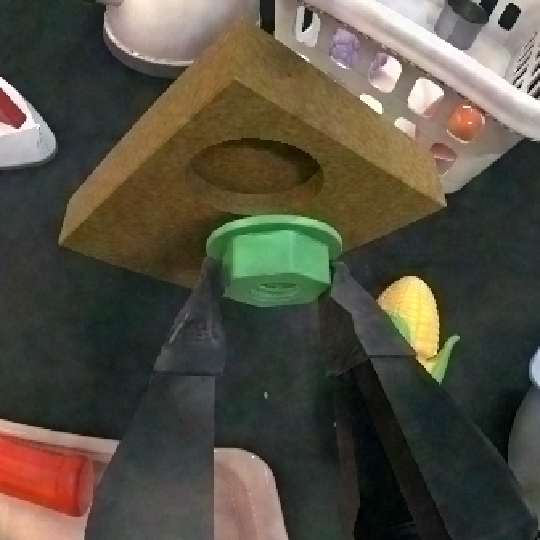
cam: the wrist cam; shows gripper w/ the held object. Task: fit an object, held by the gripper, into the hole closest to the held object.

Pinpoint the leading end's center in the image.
(274, 246)
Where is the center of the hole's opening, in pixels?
(254, 182)
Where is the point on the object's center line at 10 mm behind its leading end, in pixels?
(275, 282)
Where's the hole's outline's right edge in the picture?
(323, 182)
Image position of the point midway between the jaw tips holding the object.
(272, 262)
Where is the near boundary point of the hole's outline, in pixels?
(253, 138)
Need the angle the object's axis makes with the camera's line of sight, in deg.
65 deg
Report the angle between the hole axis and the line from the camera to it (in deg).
57 deg
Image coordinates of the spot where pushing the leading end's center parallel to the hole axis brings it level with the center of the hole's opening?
(273, 183)
